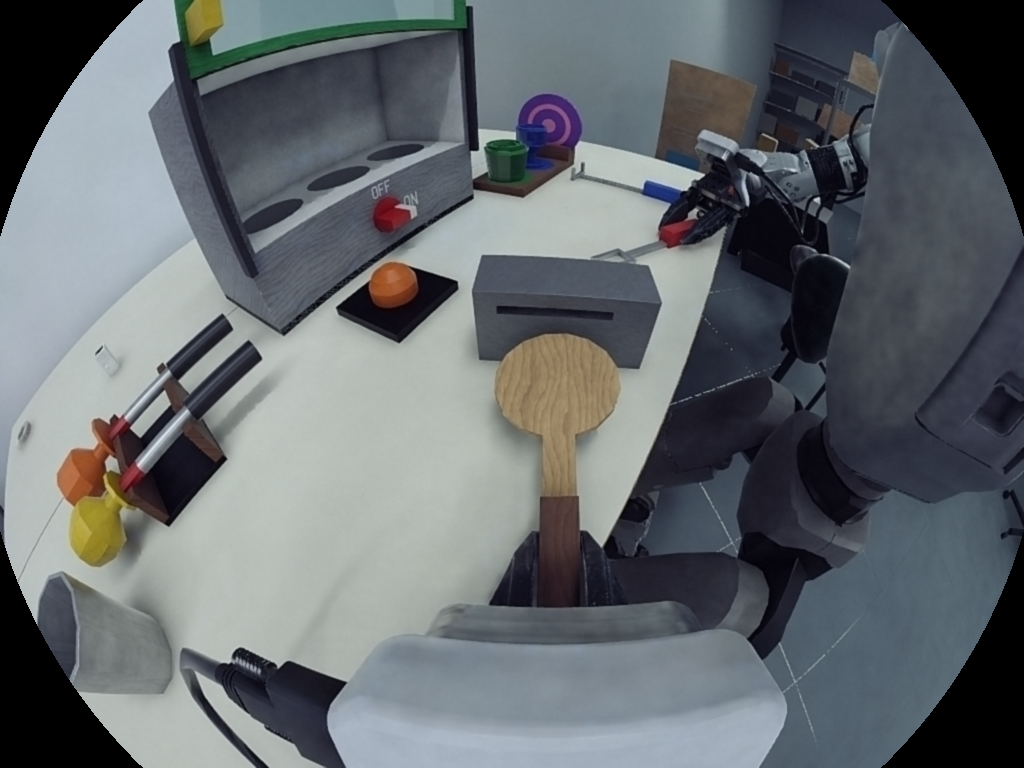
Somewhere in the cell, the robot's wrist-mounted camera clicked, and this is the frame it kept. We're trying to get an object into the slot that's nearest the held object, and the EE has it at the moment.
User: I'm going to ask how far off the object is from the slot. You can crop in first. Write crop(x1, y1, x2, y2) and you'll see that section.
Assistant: crop(340, 270, 800, 730)
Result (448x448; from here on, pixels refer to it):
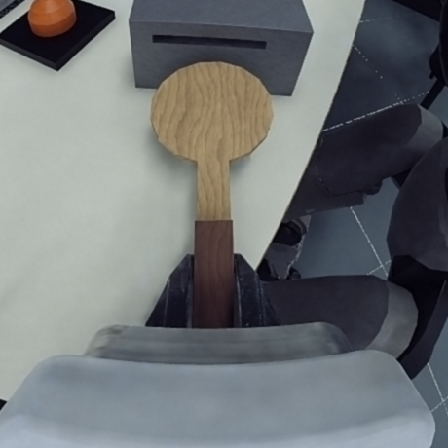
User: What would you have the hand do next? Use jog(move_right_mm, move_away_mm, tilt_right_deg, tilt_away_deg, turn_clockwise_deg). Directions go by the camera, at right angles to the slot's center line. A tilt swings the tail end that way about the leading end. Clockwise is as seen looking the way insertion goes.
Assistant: jog(-0.2, -11.8, -2, -4, 6)
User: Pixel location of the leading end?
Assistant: [210, 64]
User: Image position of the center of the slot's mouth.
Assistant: [209, 41]
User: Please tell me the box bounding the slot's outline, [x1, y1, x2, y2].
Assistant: [151, 34, 267, 49]
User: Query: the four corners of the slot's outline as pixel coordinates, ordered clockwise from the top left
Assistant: [151, 34], [267, 41], [265, 49], [152, 42]
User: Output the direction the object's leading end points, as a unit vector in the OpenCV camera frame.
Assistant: [0.05, -0.82, 0.58]
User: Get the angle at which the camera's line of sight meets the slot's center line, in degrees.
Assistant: 40
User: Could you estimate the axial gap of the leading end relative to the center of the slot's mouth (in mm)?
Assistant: 8
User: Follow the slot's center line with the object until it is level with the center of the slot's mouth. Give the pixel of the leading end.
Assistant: [210, 55]
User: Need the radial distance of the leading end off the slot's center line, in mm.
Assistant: 12
